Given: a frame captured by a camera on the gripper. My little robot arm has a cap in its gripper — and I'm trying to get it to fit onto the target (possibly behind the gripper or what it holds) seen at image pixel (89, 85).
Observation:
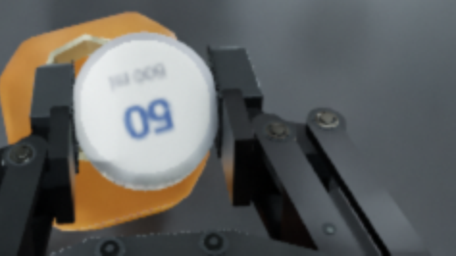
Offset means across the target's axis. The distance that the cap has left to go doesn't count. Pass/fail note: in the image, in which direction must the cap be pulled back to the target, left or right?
Left
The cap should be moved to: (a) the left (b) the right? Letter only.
a
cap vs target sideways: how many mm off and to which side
14 mm, right
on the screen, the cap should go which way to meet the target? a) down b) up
b
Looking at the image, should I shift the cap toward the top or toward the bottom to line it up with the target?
Shift it toward the top of the image.
